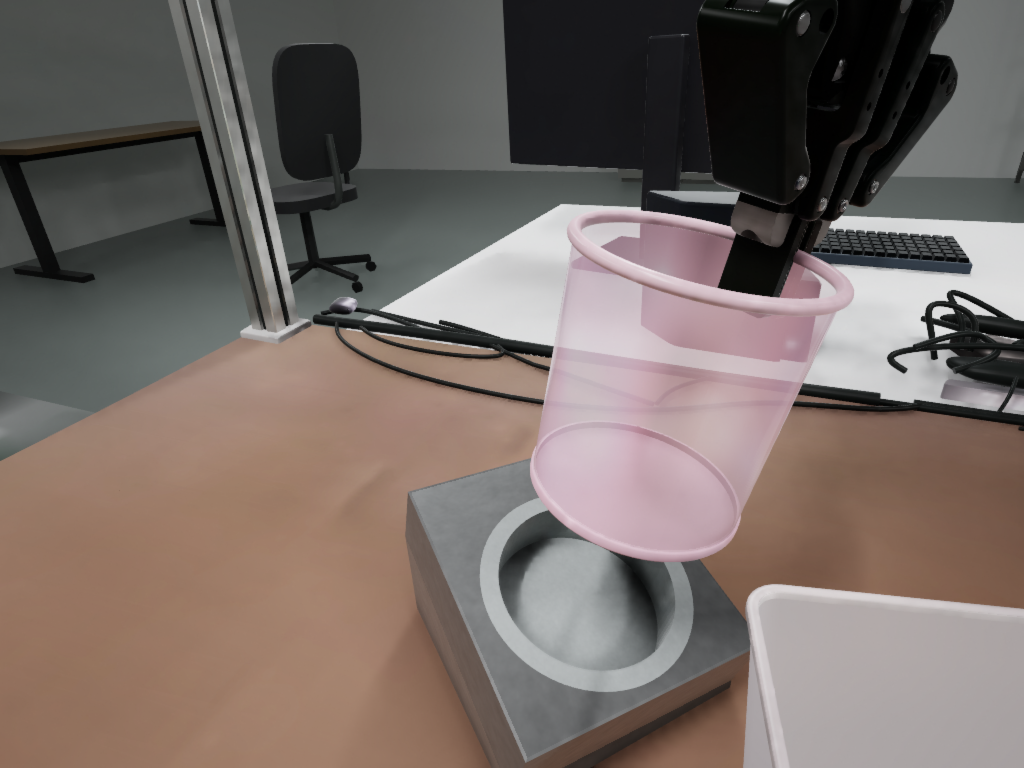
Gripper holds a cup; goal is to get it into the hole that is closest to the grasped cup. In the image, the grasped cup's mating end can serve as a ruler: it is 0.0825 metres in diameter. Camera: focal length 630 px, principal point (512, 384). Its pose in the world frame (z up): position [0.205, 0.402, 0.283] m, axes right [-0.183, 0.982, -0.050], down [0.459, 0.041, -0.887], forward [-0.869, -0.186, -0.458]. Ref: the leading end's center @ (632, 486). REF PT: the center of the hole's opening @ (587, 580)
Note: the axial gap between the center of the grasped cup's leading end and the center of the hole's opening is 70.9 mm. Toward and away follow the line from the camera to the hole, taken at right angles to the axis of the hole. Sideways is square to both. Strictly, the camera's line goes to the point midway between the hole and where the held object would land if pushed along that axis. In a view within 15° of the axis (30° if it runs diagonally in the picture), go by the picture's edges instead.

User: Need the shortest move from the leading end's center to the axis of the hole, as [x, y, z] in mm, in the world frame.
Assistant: [0.0, -1.8, 0.5]
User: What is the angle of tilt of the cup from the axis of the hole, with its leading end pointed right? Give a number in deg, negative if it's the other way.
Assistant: 5
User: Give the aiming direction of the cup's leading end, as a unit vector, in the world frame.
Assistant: [0.01, -0.21, -0.98]
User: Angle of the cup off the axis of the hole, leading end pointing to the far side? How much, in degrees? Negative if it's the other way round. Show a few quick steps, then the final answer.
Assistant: Leading end at (632, 486)
50 mm back along its center line: (667, 375)
If it were straight, that would be at (672, 394)
The difference has a component of 18.1 px to the far side
At about 1.74 px/mm, that's 18.1 / 1.74 = 10.4 mm
Its rear end leans asin(10.4 / 50) = 12° that way, so its leading end points to the near side
Answer: -12
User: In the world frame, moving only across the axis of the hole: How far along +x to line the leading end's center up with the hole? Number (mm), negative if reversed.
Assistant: 0.0
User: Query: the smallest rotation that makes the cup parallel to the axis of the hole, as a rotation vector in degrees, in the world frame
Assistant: [-2, 12, -3]
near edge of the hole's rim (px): (553, 658)
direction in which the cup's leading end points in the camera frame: [-0.16, 0.87, 0.48]
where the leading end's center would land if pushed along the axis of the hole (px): (591, 581)
